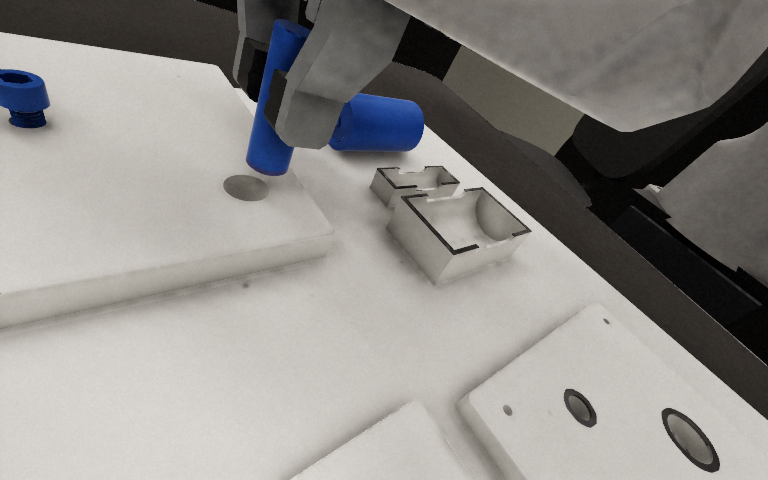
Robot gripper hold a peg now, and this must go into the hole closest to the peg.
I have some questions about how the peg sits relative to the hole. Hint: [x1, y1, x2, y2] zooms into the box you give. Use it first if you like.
[100, 0, 400, 300]
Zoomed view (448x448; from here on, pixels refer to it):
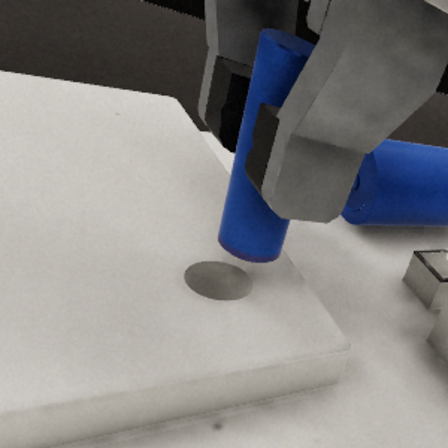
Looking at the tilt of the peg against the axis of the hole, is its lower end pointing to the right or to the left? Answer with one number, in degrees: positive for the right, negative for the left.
-3
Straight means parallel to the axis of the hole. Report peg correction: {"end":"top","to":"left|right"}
{"end":"top","to":"left"}
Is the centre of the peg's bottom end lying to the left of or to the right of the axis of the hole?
Right
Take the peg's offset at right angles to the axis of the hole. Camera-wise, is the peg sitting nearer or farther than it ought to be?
farther
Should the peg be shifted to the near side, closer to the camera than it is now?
Yes
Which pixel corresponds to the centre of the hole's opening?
[219, 279]
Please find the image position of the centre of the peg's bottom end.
[249, 246]
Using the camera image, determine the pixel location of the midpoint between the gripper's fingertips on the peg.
[261, 177]
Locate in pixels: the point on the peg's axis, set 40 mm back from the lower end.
[286, 92]
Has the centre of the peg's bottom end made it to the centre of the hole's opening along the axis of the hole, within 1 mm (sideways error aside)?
No
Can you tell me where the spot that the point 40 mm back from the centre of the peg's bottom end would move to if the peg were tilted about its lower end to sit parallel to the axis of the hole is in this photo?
[275, 90]
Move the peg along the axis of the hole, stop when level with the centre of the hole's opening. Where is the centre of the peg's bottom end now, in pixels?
[245, 270]
